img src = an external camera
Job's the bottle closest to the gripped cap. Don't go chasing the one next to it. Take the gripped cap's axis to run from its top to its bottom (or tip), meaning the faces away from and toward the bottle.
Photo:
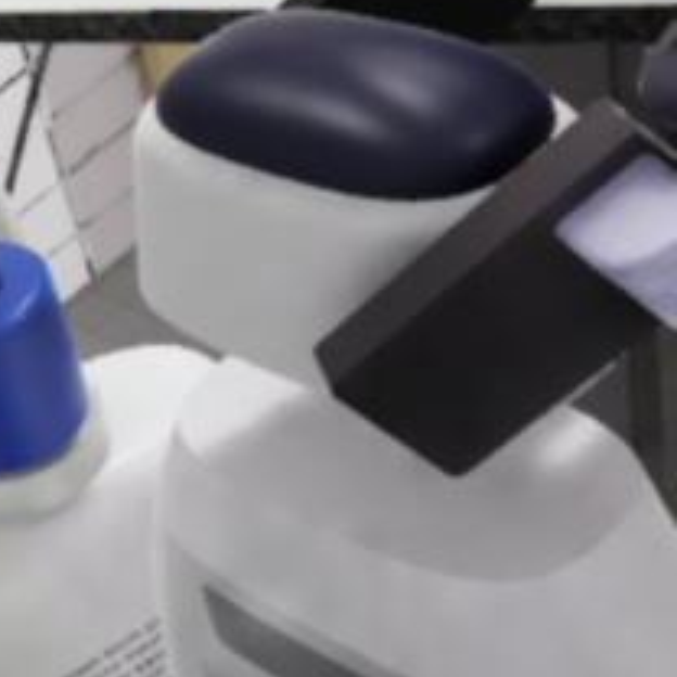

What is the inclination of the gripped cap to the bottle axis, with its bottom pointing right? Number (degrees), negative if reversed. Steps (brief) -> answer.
Bottom at (366, 297)
30 mm back along its center line: (338, 81)
If it were straight, that would be at (328, 87)
The difference has a component of 10.5 px right
At about 10.0 px/mm, that's 10.5 / 10.0 = 1.0 mm
Its top leans asin(1.0 / 30) = 2° that way, so its bottom points left
Answer: -2

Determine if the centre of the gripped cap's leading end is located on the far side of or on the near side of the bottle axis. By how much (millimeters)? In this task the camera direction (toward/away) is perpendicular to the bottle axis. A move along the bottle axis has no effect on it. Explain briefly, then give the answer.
Bottom at (366, 297), bottle at (391, 442)
Gap along the axis ≈ 26.4 mm
Pushed straight on, it lands at (394, 453)
Its miss has a component of 10.9 px to the near side
Scale that way ≈ 5.4 px/mm
Offset = 10.9 / 5.4 = 2.0 mm
Answer: near side, 2.0 mm

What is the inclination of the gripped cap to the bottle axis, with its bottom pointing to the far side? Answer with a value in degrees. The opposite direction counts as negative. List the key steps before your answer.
If it were straight, the gripped cap would be seen about 50° from end-on
It's seen about 52° from end-on
Its top leans 52 - 50 = 2° to the far side, so its bottom points to the near side
Answer: -2
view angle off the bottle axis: 46°
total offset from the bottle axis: 2.0 mm
